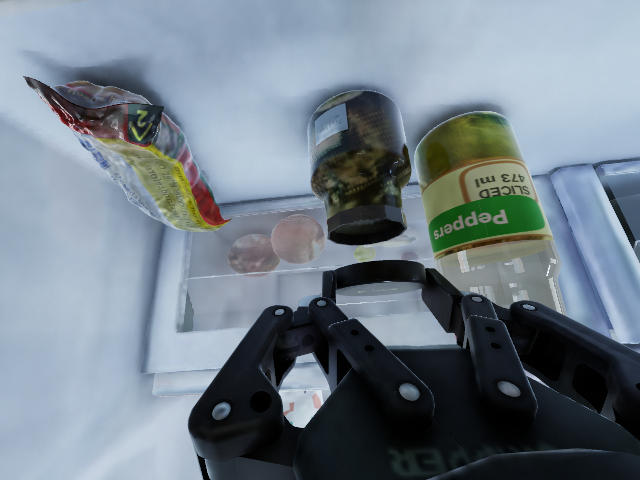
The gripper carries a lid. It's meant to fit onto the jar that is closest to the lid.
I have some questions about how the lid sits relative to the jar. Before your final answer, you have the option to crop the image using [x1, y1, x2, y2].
[310, 190, 490, 370]
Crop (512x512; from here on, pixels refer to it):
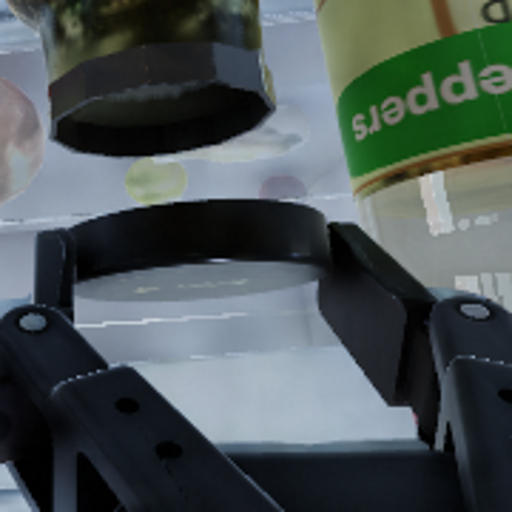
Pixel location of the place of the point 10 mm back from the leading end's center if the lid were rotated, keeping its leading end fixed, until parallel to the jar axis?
[192, 276]
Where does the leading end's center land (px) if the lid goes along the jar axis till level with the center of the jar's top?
[173, 128]
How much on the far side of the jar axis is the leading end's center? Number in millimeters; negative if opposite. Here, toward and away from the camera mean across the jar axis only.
4.0
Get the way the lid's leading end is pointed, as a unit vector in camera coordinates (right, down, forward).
[-0.04, -0.94, 0.33]
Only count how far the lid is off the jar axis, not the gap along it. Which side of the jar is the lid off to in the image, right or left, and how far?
Right, 3.1 mm
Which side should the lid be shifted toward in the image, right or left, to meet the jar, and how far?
Left, 3.1 mm
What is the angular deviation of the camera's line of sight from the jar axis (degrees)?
71
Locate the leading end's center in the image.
[187, 232]
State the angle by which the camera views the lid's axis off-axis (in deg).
78
